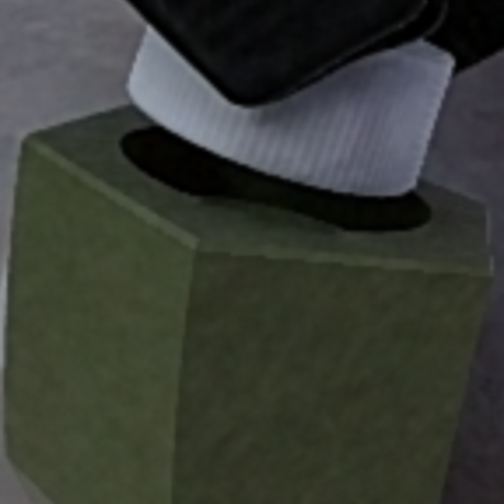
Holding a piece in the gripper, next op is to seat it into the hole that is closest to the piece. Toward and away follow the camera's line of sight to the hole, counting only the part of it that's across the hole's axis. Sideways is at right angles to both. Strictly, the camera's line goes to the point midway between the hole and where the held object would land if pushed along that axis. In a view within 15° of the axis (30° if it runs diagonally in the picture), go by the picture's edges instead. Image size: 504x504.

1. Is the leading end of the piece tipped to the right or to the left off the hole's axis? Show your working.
Leading end at [271, 133]
10 mm back along its center line: [312, 18]
If it were straight, that would be at [302, 15]
The difference has a component of 11.1 px to the right
At about 11.74 px/mm, that's 11.1 / 11.74 = 0.9 mm
Its rear end leans asin(0.9 / 10) = 5° that way, so its leading end points to the left
So: left
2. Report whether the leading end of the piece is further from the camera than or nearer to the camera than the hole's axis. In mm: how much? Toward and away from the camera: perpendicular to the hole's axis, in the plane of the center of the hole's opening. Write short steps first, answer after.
Leading end at [271, 133], hole at [277, 173]
Gap along the axis ≈ 3.6 mm
Pushed straight in, it lands at [262, 174]
Its miss has a component of 5.1 px nearer to the camera
Scale that way ≈ 2.72 px/mm
Offset = 5.1 / 2.72 = 1.9 mm
So: nearer, 1.9 mm
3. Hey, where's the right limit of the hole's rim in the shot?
[430, 208]
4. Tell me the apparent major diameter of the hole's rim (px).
319 px
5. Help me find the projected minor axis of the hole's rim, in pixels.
78 px
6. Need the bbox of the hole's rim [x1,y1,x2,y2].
[120, 126, 432, 232]
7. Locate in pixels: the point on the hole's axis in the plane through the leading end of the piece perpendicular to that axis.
[286, 132]
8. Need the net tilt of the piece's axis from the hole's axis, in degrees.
6°
